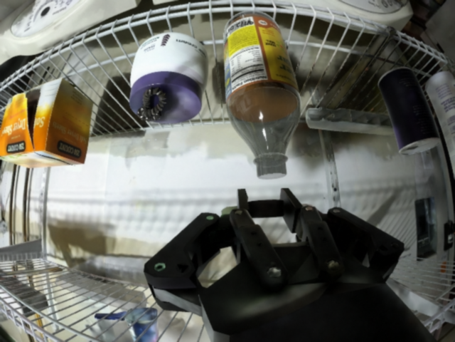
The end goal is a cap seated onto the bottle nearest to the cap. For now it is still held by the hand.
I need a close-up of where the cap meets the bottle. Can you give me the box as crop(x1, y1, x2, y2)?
crop(210, 140, 310, 240)
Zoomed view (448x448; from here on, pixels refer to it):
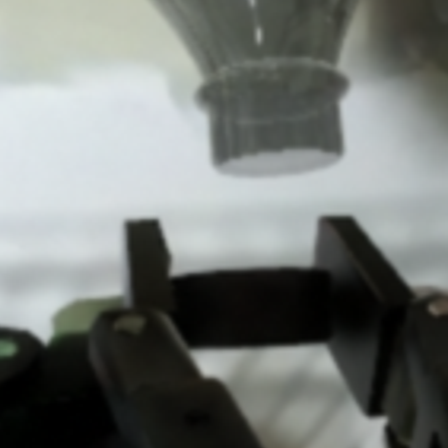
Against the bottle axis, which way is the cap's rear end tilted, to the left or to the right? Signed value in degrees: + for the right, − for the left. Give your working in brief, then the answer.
Leading end at (248, 276)
10 mm back along its center line: (250, 331)
If it were straight, that would be at (250, 331)
The difference has a component of 0.6 px to the left
At about 5.56 px/mm, that's 0.6 / 5.56 = 0.1 mm
Its rear end leans asin(0.1 / 10) = 1° that way, so its leading end points to the right
Answer: -1
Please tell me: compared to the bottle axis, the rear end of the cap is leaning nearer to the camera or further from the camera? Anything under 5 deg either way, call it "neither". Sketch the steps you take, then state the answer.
If it were straight, the cap would be seen about 85° from end-on
It's seen about 84° from end-on
Its rear end leans 85 - 84 = 1° nearer to the camera, so its leading end points further from the camera
Answer: neither
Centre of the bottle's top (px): (277, 165)
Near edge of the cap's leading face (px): (245, 268)
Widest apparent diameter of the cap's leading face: 166 px
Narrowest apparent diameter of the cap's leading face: 16 px
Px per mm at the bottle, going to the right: 5.4
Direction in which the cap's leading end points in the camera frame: [-0.01, -0.97, 0.25]
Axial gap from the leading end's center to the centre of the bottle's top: 19.8 mm
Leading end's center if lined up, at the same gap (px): (285, 273)
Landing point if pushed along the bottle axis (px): (241, 169)
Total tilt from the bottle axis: 1 deg
